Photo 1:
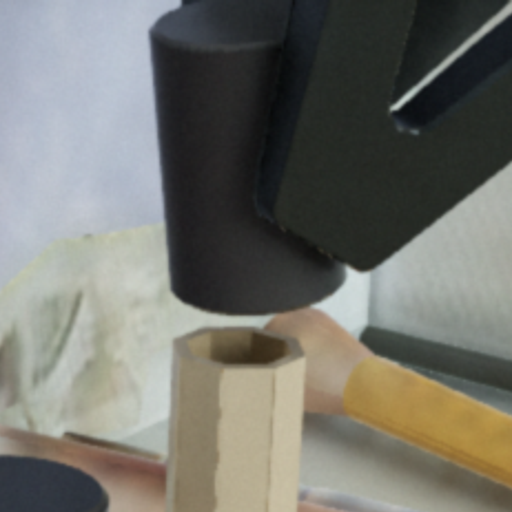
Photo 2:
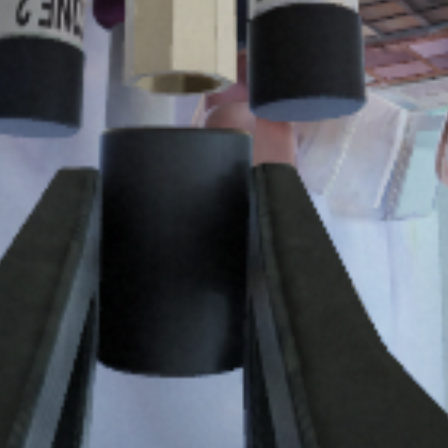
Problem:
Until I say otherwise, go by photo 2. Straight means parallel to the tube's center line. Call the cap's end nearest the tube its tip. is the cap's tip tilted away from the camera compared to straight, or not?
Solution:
no
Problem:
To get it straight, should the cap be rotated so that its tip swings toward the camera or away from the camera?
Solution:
Away from the camera
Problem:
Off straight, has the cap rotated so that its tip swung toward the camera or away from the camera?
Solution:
Toward the camera
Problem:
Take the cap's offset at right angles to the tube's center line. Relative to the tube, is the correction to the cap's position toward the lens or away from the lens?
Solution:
Away from the lens
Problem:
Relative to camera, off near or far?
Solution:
Near
